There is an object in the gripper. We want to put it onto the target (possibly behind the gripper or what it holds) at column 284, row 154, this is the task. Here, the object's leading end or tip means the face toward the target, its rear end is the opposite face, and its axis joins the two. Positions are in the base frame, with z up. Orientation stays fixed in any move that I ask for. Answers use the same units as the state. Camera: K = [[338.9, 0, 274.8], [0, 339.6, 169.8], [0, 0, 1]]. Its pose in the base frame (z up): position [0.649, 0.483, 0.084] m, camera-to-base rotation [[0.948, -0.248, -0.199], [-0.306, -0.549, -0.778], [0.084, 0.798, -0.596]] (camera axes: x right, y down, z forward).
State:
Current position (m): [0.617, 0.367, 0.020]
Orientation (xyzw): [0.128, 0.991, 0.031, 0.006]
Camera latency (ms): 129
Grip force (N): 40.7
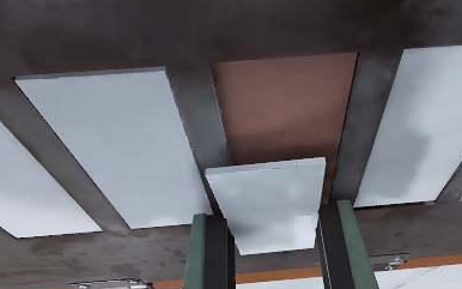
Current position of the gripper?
[0.617, 0.367, 0.020]

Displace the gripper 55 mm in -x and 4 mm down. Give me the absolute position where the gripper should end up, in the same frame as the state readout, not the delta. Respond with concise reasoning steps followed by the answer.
Now at [0.617, 0.367, 0.020]
Move by [-0.055, 0.000, -0.004]
x: 0.617 - 0.055 = 0.562
y: 0.367 + 0.000 = 0.367
z: 0.020 - 0.004 = 0.016
Answer: [0.562, 0.367, 0.016]
